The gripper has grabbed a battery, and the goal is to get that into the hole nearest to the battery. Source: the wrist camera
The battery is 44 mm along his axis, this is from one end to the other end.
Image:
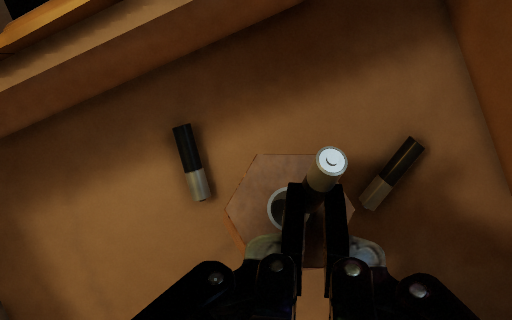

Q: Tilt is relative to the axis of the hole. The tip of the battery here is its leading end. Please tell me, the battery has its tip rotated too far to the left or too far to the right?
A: Too far to the left.

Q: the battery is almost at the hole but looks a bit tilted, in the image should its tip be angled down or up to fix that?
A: its tip should be angled up.

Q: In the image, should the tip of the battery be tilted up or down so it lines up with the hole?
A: up

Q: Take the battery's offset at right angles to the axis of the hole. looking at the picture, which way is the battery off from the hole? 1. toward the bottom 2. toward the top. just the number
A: 2

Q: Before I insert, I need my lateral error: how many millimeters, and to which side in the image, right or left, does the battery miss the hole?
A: 7 mm, right
